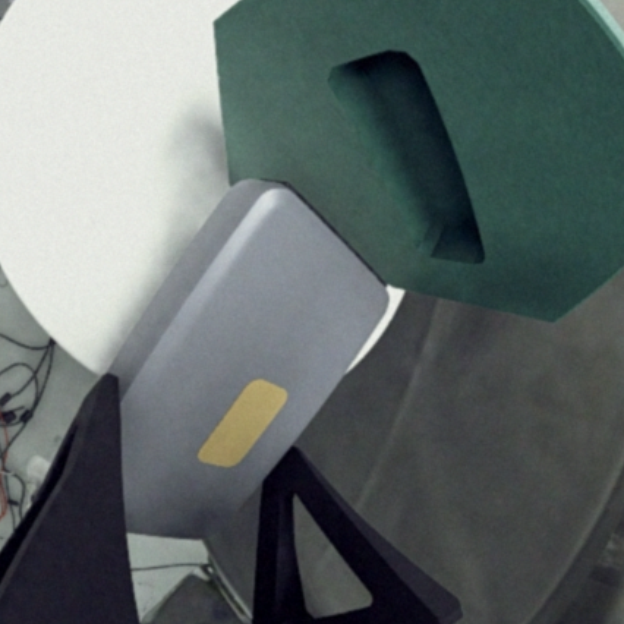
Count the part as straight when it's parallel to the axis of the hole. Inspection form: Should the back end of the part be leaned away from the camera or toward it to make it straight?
The back end should be leaned 13.7° toward the camera.
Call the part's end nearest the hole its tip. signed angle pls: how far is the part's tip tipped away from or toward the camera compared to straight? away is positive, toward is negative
-13.7°
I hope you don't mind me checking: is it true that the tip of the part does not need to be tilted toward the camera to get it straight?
Yes
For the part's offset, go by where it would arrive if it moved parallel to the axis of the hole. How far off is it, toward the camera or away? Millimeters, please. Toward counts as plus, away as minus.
-24 mm
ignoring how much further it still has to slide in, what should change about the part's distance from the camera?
make it closer
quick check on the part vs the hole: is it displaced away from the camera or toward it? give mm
away from the camera, 24 mm
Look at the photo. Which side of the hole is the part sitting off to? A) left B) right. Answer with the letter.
A
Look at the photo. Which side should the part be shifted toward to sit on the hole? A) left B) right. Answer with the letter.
B
